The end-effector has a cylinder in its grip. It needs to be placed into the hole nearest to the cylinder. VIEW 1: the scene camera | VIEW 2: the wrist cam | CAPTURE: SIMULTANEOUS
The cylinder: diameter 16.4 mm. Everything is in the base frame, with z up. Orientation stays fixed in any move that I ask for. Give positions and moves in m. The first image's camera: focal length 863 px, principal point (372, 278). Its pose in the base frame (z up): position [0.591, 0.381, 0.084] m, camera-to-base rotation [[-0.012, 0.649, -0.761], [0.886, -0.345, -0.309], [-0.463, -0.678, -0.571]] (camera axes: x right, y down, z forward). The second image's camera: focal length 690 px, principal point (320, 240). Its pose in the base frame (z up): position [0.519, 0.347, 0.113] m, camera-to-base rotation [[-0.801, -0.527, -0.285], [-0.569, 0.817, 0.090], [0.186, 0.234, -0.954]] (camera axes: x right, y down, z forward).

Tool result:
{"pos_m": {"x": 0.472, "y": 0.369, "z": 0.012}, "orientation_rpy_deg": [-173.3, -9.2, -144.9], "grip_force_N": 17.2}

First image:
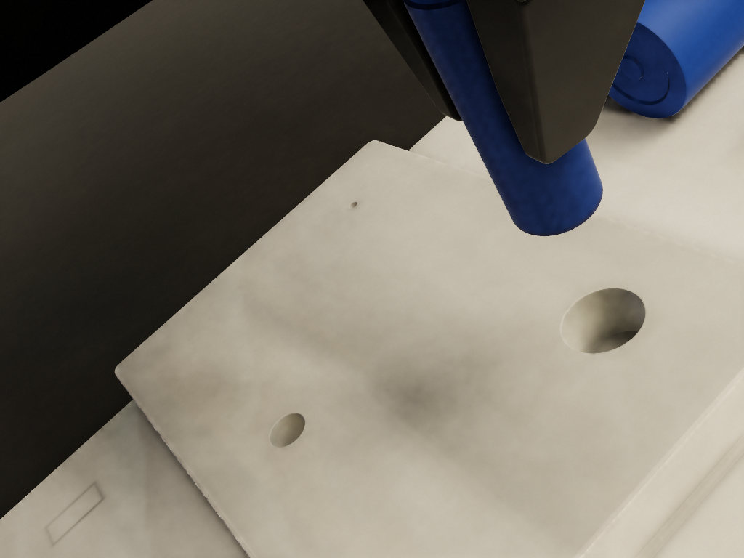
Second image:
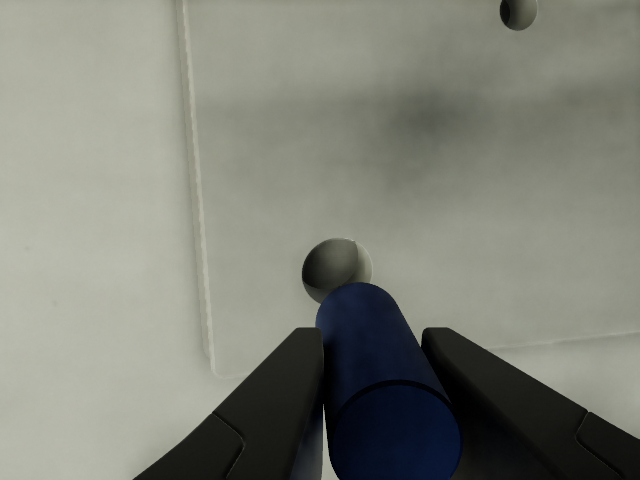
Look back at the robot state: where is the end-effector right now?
{"x": 0.472, "y": 0.369, "z": 0.012}
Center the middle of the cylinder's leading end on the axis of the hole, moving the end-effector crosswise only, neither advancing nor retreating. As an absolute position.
{"x": 0.470, "y": 0.367, "z": 0.012}
